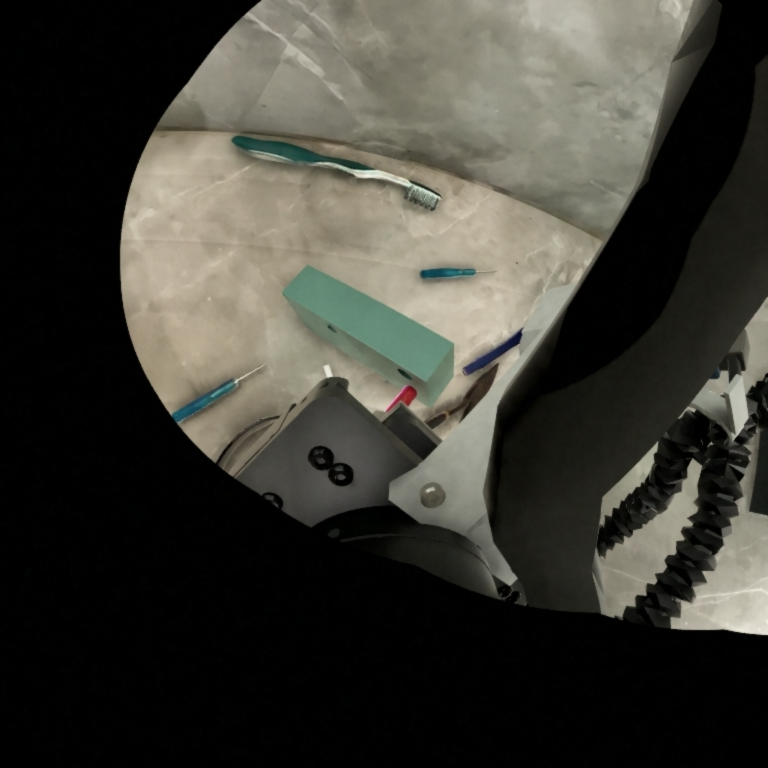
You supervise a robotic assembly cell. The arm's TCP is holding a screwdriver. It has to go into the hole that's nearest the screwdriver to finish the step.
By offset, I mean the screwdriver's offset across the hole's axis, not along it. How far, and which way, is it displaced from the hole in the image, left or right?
7.9 mm right
